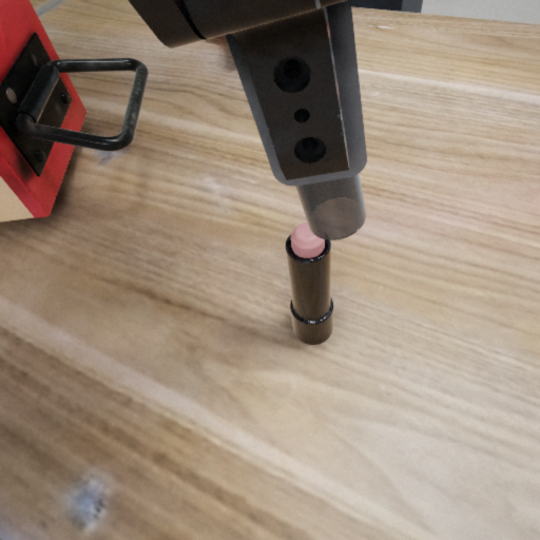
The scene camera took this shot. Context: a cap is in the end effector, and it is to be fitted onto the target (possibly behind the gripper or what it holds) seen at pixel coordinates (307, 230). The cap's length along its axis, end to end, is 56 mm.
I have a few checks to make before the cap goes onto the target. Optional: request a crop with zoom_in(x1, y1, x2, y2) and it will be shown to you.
zoom_in(270, 140, 400, 270)
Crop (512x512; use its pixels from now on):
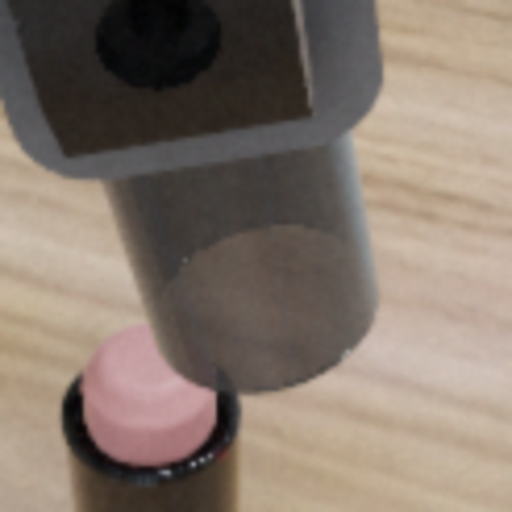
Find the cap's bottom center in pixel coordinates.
[263, 306]
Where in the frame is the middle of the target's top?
[147, 356]
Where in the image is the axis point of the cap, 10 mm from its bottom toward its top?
[241, 218]
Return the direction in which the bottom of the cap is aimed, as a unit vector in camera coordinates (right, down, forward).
[0.30, 0.57, 0.76]
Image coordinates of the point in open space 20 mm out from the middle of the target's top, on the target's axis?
[136, 178]
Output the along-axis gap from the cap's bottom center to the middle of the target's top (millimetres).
5 mm
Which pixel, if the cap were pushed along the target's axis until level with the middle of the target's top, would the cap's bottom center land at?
[262, 348]
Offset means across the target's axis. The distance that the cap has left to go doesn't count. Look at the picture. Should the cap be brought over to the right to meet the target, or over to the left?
left
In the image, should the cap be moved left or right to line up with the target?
Left
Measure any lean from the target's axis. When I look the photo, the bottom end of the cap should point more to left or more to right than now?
left
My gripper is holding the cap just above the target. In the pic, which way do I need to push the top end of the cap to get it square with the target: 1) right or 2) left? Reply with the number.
1
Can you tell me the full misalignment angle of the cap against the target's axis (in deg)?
11°
